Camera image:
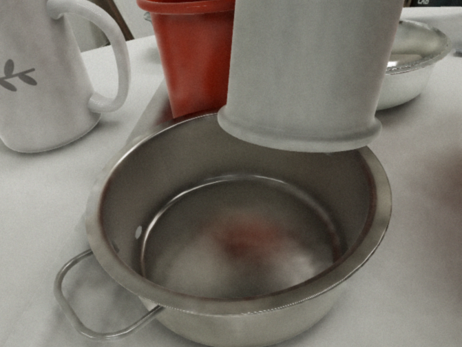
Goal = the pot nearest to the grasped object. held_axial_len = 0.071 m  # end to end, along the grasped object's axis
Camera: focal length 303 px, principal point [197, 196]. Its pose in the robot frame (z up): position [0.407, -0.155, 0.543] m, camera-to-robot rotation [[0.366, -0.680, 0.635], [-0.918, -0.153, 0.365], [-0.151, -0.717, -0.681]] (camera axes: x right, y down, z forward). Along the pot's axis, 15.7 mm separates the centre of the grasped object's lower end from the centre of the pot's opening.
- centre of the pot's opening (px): [226, 175]
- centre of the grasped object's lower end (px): [293, 123]
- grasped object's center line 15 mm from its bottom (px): [302, 70]
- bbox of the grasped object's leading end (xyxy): [217, 104, 378, 153]
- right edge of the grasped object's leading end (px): [374, 127]
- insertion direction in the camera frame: [0.15, 0.72, 0.68]
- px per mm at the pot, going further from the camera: 1.9
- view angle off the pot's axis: 50°
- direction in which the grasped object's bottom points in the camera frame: [0.00, 0.85, 0.52]
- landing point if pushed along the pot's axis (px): [290, 164]
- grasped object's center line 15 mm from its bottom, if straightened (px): [297, 74]

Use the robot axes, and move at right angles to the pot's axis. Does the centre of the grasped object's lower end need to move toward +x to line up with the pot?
no

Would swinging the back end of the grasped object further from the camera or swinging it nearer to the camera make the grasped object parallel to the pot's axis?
nearer

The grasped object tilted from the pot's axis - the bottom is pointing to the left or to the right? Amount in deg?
7° left

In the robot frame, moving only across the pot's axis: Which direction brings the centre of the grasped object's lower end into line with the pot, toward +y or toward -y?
+y

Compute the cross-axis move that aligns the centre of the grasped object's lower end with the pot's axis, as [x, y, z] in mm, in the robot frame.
[-9.6, 19.7, 0.0]

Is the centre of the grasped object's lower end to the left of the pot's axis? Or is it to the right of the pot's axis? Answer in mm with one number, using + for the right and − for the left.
+21.4

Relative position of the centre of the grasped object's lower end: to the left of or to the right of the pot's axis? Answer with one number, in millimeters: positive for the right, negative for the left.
+21.4

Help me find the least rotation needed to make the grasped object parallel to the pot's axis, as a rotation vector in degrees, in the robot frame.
[-3, -15, 0]

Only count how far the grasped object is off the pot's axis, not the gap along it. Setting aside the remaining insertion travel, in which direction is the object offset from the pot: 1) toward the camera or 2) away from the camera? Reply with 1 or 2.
2

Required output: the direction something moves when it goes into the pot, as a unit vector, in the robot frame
[0.00, 0.00, -1.00]
